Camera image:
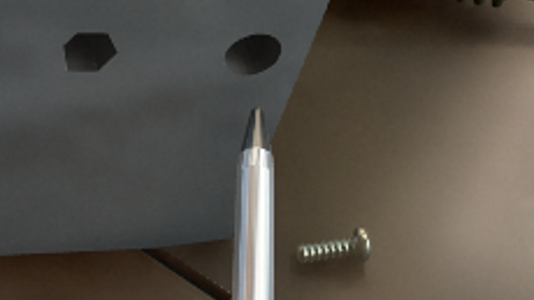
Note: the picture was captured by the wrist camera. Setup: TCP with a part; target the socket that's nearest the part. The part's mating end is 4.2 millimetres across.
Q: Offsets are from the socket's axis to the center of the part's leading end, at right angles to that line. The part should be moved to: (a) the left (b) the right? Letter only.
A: b

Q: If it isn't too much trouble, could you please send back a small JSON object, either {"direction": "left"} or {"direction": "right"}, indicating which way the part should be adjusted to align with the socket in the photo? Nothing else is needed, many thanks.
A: {"direction": "right"}

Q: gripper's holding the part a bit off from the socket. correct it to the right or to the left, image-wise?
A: to the right

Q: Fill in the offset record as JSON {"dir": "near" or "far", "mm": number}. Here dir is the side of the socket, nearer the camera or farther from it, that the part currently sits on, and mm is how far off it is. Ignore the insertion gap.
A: {"dir": "far", "mm": 4.8}

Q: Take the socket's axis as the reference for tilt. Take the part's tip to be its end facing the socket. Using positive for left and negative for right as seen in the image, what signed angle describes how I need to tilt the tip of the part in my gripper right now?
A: 15°

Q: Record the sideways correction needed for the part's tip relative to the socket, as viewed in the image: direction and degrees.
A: Left, 15°

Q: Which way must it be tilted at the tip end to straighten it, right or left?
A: left

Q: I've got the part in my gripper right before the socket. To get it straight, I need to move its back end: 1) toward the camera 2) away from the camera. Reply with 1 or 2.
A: 2

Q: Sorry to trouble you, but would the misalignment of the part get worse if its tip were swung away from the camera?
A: Yes

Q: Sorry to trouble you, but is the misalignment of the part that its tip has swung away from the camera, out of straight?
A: Yes
